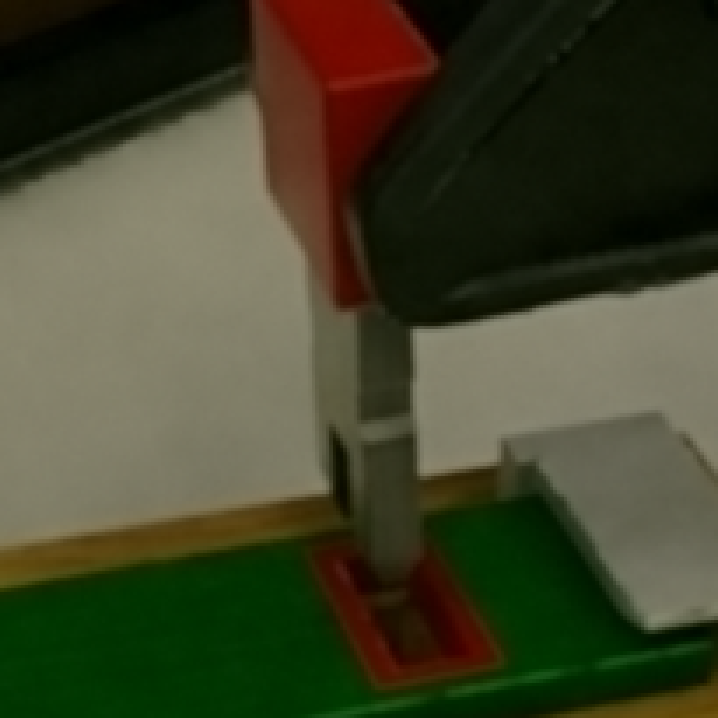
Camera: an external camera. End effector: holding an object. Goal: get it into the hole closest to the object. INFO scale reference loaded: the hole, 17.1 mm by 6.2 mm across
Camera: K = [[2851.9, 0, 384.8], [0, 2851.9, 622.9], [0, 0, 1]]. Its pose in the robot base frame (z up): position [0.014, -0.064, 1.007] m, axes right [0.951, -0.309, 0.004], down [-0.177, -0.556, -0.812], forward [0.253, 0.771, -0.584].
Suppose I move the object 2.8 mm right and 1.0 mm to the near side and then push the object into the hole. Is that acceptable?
Not yet. Swing the object's upper end 2 deg right and 2 deg to the far side, pivoting on its bottom. Then make that move, and slide it straight in.

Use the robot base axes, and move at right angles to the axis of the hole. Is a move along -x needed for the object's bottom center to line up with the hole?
No

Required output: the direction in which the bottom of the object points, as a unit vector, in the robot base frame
[0.05, 0.02, -1.00]

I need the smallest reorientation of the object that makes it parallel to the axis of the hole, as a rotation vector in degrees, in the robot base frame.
[-1, 3, 0]

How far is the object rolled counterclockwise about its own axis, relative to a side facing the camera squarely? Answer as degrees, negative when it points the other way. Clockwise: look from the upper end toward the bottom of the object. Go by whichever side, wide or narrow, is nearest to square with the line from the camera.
16

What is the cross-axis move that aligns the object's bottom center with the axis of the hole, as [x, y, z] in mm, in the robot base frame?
[2.4, -1.8, 0.0]
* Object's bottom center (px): (371, 544)
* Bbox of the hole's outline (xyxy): [339, 548, 467, 666]
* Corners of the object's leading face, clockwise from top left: (330, 504), (365, 497), (413, 585), (377, 593)
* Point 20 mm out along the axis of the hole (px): (403, 418)
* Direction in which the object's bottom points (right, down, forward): [0.04, 0.79, 0.61]

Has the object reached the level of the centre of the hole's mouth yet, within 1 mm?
No
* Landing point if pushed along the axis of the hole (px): (371, 599)
